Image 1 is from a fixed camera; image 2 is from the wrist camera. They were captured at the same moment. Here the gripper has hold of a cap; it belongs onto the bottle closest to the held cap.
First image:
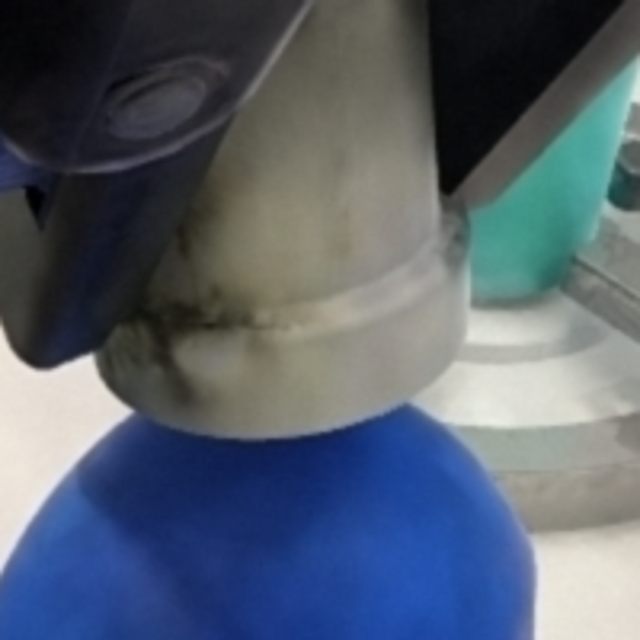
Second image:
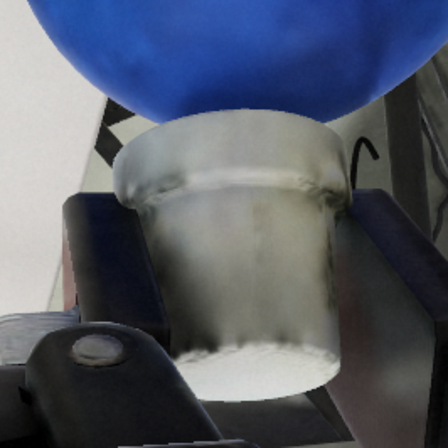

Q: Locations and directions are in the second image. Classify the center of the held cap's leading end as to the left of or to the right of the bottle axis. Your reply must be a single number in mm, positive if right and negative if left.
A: -5.6

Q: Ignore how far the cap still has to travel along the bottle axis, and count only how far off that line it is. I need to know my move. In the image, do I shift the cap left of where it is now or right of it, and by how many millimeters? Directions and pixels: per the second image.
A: Right of it, 5.6 mm
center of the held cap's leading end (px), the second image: (227,160)
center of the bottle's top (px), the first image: (246,448)

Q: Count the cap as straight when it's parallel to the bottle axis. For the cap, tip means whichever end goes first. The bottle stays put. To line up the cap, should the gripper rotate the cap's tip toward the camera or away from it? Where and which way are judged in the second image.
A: Rotate the tip 5° away from the camera.

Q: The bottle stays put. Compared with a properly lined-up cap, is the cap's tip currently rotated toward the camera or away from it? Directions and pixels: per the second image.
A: The tip is rotated 5° toward the camera.
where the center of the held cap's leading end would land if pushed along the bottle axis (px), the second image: (226,124)
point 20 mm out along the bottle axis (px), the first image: (247,161)

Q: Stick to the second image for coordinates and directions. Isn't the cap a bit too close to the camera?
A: No

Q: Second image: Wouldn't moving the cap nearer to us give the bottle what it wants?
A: Yes
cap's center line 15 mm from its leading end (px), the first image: (262,111)
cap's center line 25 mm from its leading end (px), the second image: (245,377)
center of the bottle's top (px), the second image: (277,105)
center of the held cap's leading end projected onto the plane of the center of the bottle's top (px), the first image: (278,395)
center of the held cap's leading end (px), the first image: (279,334)

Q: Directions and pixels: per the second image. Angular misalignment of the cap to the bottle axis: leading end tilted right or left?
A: left

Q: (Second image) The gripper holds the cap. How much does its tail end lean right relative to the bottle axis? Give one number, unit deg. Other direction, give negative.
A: 2
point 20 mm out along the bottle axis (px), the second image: (286,269)
